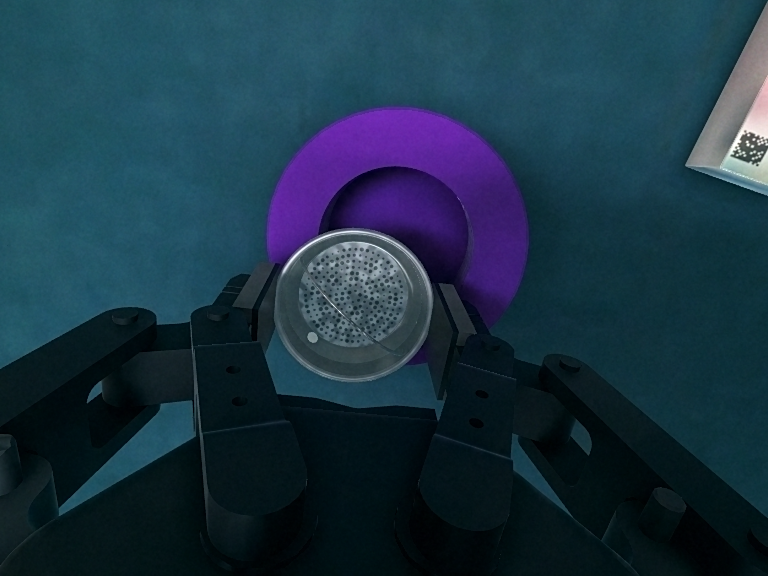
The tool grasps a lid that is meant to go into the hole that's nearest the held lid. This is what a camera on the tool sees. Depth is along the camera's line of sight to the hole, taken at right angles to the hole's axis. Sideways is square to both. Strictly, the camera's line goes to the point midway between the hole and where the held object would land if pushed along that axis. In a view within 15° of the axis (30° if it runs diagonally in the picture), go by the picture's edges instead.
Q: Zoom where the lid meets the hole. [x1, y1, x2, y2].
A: [230, 80, 610, 460]
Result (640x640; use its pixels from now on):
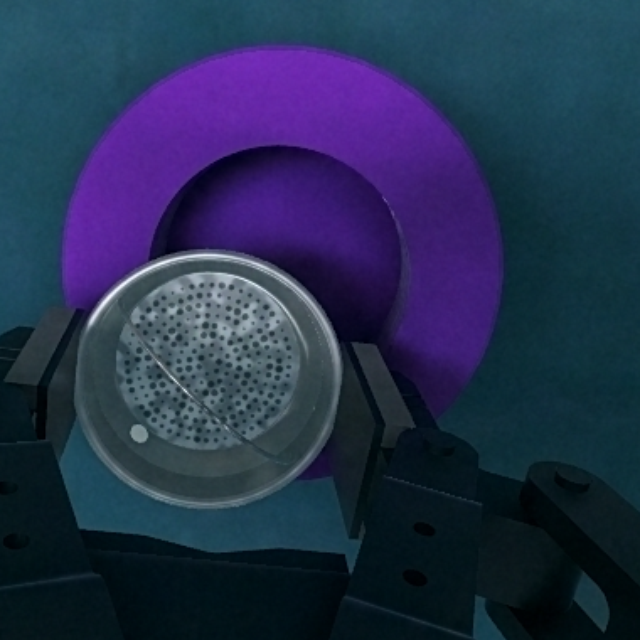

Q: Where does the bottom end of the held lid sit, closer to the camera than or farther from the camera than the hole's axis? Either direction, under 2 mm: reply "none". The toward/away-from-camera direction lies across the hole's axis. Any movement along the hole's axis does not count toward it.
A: farther

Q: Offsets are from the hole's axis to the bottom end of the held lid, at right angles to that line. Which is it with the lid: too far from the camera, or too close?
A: Too far from the camera, 21.0 mm.

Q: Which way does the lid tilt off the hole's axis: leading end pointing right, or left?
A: left

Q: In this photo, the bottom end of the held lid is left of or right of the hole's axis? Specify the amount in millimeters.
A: left, 7.0 mm

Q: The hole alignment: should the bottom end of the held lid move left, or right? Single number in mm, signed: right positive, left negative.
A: 7.0

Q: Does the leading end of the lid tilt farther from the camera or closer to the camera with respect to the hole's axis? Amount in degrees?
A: farther, 5°

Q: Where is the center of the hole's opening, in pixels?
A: [277, 281]

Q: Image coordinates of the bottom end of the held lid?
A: [208, 363]

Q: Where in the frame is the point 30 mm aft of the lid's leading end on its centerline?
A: [209, 411]

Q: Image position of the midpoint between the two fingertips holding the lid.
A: [209, 377]

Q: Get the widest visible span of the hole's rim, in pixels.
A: 263 px

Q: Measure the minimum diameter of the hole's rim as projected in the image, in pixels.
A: 257 px

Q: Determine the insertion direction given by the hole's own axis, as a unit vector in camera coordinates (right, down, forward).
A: [0.08, -0.28, 0.96]

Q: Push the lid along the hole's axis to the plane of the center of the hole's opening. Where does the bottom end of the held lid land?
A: [210, 359]

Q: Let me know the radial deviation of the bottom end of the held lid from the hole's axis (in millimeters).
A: 22.2 mm
